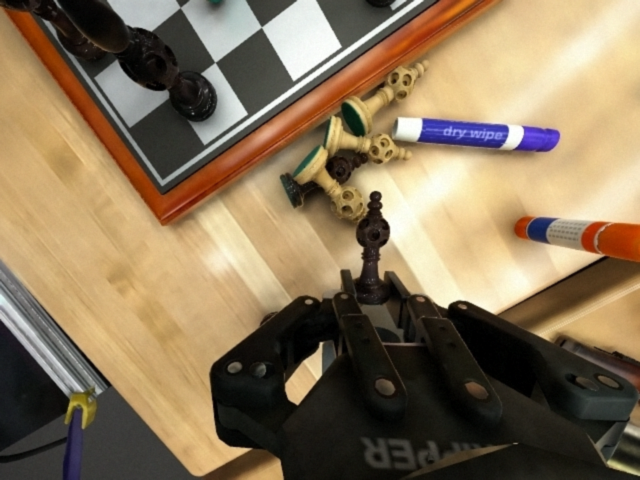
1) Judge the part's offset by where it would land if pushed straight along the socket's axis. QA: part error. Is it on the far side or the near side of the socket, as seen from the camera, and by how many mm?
Far side, 6.3 mm
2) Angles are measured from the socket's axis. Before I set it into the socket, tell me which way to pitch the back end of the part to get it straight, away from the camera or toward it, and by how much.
Away from the camera by 3°
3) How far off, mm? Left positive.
7.1 mm
